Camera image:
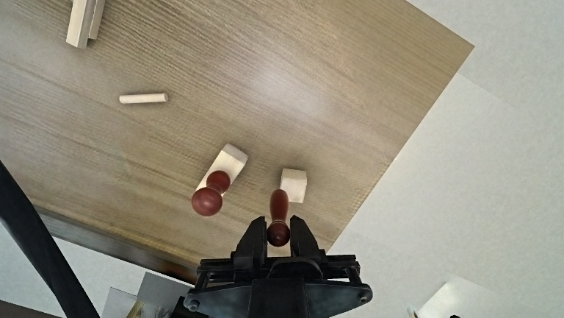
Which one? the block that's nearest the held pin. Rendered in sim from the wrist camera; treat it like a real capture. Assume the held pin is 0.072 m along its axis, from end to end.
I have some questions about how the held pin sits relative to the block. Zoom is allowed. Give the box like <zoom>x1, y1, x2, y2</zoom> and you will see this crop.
<zoom>220, 150, 320, 250</zoom>
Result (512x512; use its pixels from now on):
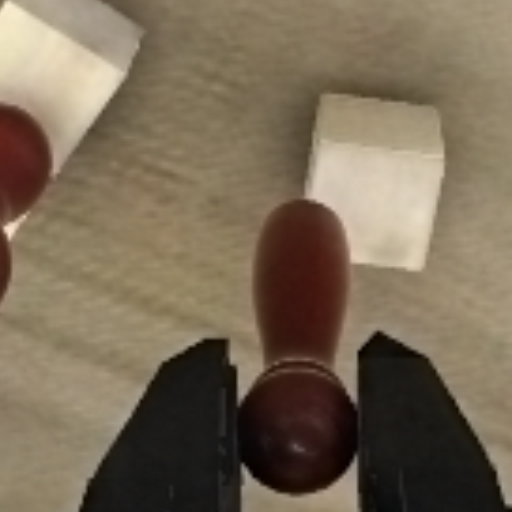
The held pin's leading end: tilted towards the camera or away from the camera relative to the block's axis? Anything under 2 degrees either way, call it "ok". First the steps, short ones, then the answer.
If it were straight, the held pin would be seen about 30° from end-on
It's seen about 26° from end-on
Its tail end leans 30 - 26 = 4° towards the camera, so its leading end points away from the camera
Answer: away
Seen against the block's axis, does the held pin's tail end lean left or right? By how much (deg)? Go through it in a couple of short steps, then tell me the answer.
Leading end at (302, 238)
50 mm back along its center line: (298, 379)
If it were straight, that would be at (300, 394)
The difference has a component of 0.6 px left
At about 6.22 px/mm, that's 0.6 / 6.22 = 0.1 mm
Its tail end leans asin(0.1 / 50) = 0° that way
Answer: 0 degrees
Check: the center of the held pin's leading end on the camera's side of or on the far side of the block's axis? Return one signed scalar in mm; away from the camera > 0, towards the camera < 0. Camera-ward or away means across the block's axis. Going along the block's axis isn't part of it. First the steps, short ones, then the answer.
Leading end at (302, 238), block at (372, 209)
Gap along the axis ≈ 23.3 mm
Pushed straight on, it lands at (302, 184)
Its miss has a component of 27.7 px towards the camera
Scale that way ≈ 4.02 px/mm
Offset = 27.7 / 4.02 = 6.9 mm
Answer: -6.9
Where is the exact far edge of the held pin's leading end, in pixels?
(304, 278)
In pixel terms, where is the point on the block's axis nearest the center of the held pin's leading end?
(378, 264)
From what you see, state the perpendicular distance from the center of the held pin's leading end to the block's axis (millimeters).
16.6
